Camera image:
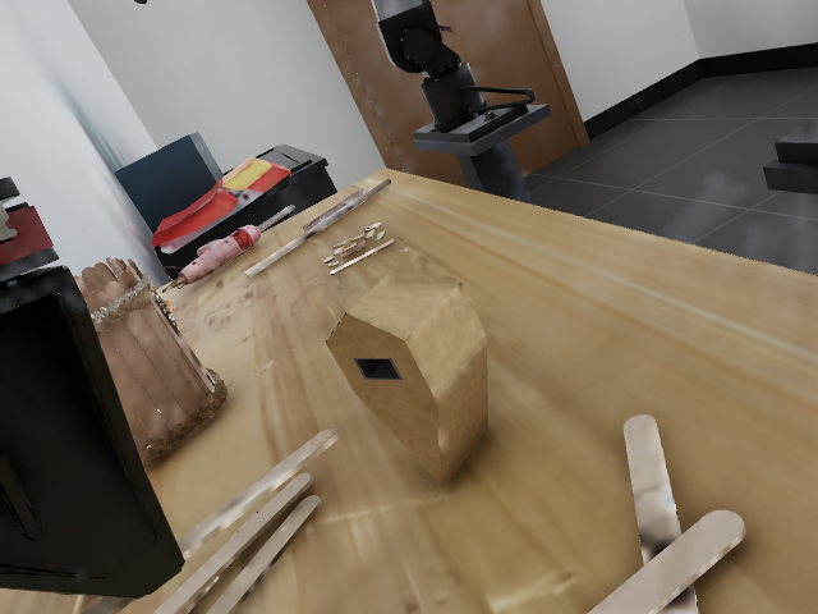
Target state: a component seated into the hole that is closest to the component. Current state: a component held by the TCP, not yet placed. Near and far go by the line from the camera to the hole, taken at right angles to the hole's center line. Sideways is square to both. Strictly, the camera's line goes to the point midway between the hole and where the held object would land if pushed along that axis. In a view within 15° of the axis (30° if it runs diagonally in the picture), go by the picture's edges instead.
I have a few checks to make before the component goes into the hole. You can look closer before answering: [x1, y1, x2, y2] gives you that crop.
[260, 330, 460, 530]
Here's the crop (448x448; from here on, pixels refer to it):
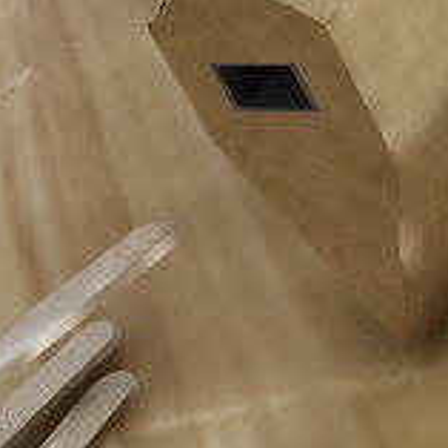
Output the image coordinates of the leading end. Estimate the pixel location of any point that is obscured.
[174, 222]
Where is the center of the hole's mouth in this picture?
[263, 87]
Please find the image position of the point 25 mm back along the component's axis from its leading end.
[28, 335]
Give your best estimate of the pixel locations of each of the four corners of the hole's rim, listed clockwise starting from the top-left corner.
[215, 66], [290, 66], [313, 109], [238, 107]
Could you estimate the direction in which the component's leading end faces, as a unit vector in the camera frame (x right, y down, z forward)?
[0.66, -0.45, 0.60]
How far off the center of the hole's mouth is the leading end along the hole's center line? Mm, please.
17 mm
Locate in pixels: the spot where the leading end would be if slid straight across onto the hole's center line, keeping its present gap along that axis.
[183, 170]
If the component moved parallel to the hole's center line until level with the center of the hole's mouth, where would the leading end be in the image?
[251, 140]
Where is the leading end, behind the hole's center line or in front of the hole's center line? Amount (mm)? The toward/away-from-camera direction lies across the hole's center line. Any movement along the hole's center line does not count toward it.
Behind, 12 mm
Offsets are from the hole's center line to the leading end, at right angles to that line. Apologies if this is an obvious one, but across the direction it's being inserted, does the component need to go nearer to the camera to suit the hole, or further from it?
nearer
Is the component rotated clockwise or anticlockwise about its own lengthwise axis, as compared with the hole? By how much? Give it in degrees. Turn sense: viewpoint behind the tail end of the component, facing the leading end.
Anticlockwise, 6 degrees
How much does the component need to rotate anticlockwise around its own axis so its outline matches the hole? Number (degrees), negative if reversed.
-6
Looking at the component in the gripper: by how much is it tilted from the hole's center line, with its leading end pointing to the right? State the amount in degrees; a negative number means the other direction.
8
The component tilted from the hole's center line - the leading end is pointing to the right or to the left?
Right
